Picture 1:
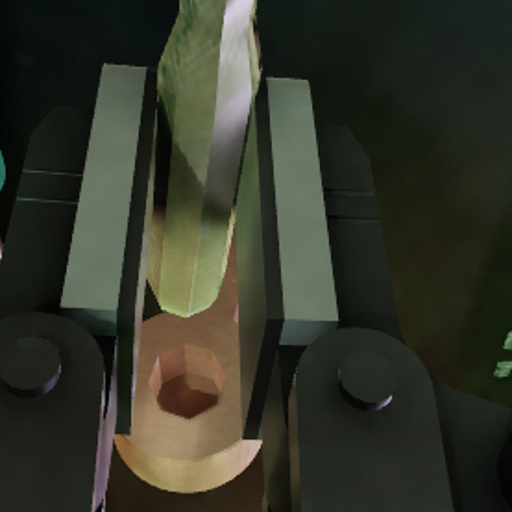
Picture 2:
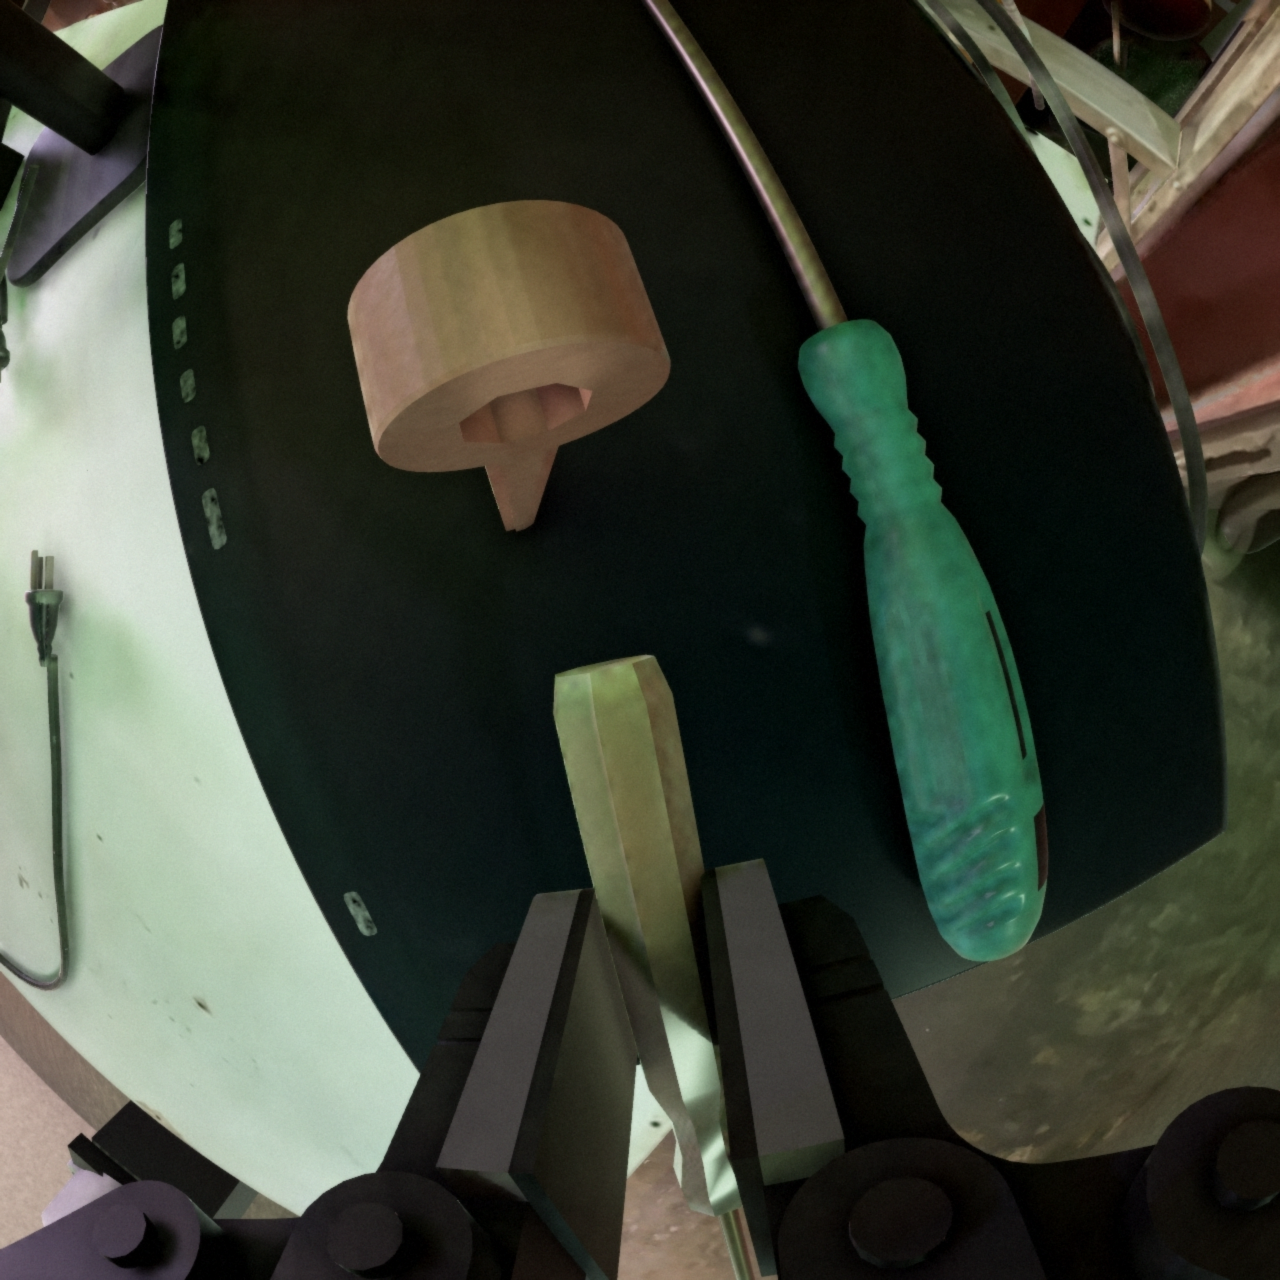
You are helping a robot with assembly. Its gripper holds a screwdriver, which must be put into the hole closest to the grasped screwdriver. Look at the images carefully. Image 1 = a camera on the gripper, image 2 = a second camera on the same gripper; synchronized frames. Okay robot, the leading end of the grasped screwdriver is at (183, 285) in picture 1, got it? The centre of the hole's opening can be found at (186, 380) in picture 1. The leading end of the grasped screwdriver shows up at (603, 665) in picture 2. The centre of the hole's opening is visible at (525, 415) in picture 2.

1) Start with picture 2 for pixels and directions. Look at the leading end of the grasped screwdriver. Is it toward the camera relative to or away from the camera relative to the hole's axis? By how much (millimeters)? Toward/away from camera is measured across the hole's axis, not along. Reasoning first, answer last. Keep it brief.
Picture 2: leading end at (603, 665), hole at (525, 415)
Picture 1: leading end at (183, 285), hole at (186, 380)
Let g be the gap along the axis, d the offset away from picture 2's camera, and s the offset to the right in picture 2
s ≈ 0.2 mm
In picture 2 it looks 24.3 mm out along the axis: 0.95 g + 0.32 d = 24.3
In picture 1 it looks 13.9 mm out along the axis: 0.44 g + 0.87 d + 0.24 s = 13.9
Solving: g = 24.4 mm, d = 3.6 mm
Answer: away, 3.6 mm
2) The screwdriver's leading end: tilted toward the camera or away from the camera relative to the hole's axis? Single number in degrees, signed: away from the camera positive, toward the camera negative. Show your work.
If it were straight, the screwdriver would be seen about 95° from end-on
It's seen about 94° from end-on
Its back end leans 95 - 94 = 1° toward the camera, so its leading end points away from the camera
Answer: 1
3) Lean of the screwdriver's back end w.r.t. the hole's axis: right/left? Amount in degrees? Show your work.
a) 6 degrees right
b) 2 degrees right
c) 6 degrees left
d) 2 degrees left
Leading end at (603, 665)
50 mm back along its center line: (694, 1073)
If it were straight, that would be at (733, 1059)
The difference has a component of 41.4 px left
At about 8.38 px/mm, that's 41.4 / 8.38 = 4.9 mm
Its back end leans asin(4.9 / 50) = 6° that way, so its leading end points right
Answer: c
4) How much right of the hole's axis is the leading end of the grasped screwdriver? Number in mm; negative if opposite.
0.2
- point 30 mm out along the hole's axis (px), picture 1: (178, 287)
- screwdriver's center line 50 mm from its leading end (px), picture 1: (208, 55)
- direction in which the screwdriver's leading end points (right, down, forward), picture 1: [-0.12, 0.60, 0.79]
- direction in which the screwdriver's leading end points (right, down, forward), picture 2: [-0.20, -0.98, -0.04]
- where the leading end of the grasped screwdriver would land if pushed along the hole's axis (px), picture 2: (530, 426)
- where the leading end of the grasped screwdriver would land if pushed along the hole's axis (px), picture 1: (189, 360)
